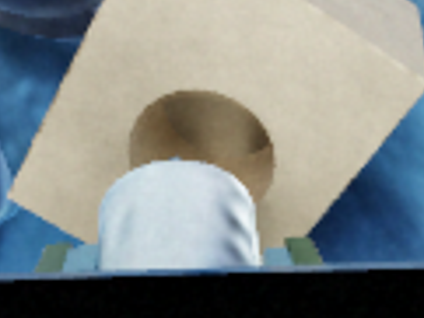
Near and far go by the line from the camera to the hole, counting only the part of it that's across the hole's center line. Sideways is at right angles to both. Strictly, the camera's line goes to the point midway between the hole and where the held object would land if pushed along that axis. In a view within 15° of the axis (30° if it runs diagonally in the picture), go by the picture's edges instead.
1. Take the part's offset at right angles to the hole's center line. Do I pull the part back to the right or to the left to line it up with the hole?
right
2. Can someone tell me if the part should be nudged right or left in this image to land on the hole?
It should be nudged right.
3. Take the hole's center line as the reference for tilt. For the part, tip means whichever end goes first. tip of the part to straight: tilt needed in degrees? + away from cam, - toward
+6°
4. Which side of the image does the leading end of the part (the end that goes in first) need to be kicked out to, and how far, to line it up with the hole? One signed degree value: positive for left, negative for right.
-17°
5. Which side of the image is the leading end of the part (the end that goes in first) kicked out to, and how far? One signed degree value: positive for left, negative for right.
17°
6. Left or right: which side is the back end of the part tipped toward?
Right
